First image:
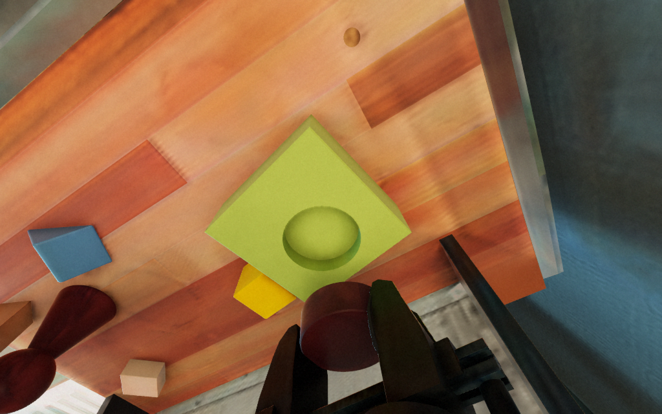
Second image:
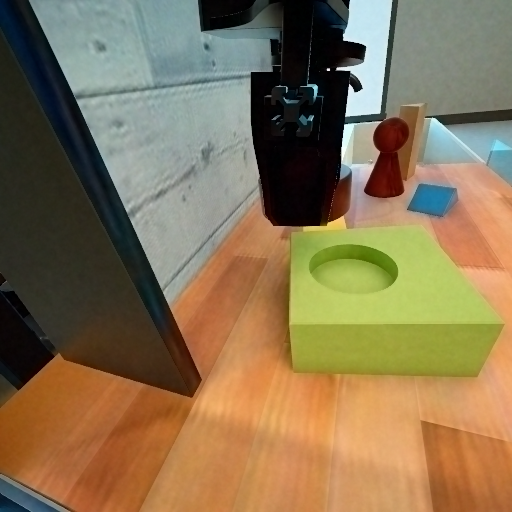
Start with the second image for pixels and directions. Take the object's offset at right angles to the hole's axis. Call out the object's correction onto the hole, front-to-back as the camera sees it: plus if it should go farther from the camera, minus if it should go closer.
-4 mm
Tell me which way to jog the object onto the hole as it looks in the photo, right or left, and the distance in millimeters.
Right, 22 millimeters
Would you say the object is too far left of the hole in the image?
Yes
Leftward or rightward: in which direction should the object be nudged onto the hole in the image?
Rightward
